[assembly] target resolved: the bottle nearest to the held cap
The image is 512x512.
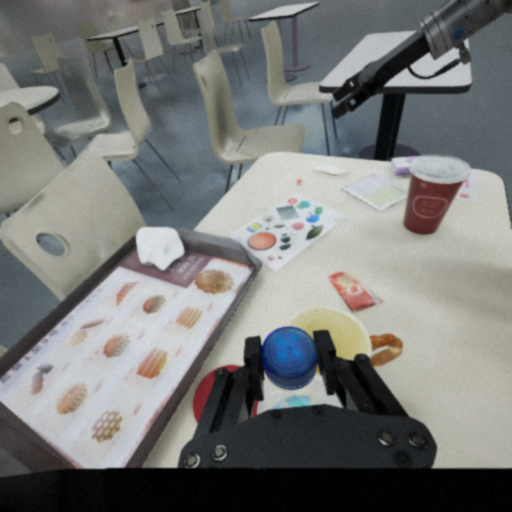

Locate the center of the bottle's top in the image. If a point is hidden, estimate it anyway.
(300, 390)
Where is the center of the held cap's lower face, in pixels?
(290, 363)
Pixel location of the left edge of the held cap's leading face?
(263, 363)
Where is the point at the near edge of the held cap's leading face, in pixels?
(291, 390)
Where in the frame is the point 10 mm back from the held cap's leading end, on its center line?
(289, 355)
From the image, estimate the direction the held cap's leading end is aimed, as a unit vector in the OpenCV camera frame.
[0.12, 0.71, 0.70]
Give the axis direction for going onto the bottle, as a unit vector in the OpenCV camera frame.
[0.11, 0.72, 0.69]
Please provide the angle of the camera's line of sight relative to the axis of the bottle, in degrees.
21.7°
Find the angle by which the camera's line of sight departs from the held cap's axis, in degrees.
25.3°
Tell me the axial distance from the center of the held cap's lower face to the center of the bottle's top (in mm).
23.2 mm
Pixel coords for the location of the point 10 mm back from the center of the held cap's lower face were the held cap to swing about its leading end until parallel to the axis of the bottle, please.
(289, 355)
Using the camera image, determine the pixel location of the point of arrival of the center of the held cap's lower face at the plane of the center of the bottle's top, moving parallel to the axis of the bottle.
(291, 380)
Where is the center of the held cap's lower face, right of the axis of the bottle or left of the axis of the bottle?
Left
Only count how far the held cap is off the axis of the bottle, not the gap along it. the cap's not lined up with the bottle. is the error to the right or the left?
to the left
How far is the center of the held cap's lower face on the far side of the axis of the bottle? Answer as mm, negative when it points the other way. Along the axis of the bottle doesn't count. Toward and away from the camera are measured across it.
6.6
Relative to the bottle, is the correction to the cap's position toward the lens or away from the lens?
Toward the lens
